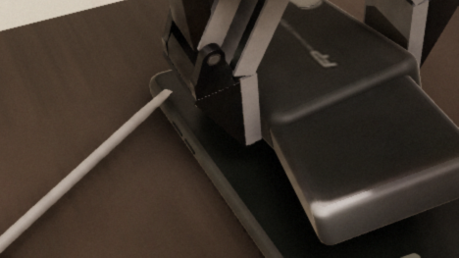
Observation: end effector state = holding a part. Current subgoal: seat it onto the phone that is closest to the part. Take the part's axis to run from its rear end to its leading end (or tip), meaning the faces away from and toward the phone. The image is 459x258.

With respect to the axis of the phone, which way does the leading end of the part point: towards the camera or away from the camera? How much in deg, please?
0 deg
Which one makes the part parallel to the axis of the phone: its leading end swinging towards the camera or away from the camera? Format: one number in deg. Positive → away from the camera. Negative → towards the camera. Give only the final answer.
0
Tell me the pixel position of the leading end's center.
(325, 110)
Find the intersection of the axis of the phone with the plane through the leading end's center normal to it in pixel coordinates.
(300, 104)
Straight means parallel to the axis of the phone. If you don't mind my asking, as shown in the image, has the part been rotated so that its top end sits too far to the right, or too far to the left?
Its top end sits 10° too far to the left.
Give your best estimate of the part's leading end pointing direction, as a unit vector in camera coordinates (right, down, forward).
[0.29, 0.84, 0.45]
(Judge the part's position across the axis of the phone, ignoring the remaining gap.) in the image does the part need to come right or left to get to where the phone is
left
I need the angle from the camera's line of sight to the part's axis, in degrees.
55 deg
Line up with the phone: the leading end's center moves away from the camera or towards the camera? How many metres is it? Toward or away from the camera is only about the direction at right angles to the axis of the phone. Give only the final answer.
away, 0.003 m
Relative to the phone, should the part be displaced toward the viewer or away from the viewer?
Away from the viewer
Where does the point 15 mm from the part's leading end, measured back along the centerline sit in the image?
(319, 75)
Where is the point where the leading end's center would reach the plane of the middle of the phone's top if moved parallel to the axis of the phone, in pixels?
(325, 151)
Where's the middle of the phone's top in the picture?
(300, 145)
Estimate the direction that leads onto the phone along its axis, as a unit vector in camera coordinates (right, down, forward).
[0.13, 0.85, 0.51]
